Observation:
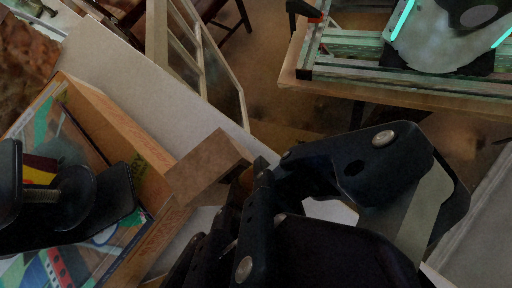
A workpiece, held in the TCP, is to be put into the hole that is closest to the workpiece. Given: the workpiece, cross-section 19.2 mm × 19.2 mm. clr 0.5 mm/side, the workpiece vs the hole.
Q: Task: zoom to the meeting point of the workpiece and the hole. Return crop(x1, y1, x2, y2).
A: crop(190, 120, 290, 220)
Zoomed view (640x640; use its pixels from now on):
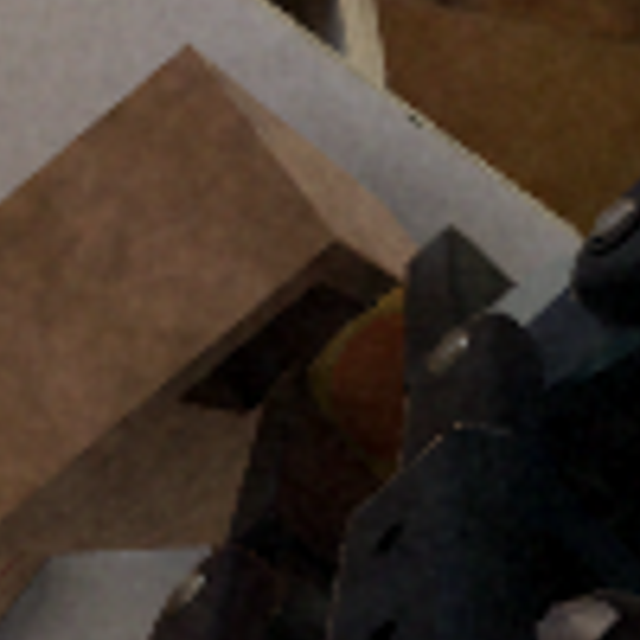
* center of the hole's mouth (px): (280, 352)
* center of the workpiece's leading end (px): (369, 325)
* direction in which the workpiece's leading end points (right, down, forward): [-0.62, -0.74, 0.26]
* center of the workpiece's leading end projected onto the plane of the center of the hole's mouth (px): (361, 314)
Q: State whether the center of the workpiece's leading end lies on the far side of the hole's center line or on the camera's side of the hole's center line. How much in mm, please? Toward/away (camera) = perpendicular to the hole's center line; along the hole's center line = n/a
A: Hard to tell from this view: somewhere between 4 mm to the far side and 14 mm to the far side. I'd look again from closer, or from another side.
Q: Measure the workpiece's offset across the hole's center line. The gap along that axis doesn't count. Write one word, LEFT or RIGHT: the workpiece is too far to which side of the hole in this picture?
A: RIGHT
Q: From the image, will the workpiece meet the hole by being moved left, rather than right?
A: Yes
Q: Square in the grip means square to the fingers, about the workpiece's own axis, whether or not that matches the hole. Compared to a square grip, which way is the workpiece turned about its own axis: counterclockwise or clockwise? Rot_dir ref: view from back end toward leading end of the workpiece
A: clockwise
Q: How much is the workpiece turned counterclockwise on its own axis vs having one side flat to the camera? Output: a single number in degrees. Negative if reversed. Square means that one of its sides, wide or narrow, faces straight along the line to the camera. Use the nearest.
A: 8
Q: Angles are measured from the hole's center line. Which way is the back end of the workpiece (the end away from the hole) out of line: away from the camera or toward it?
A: Away from the camera
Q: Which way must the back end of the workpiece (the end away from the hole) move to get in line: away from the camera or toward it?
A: Toward it
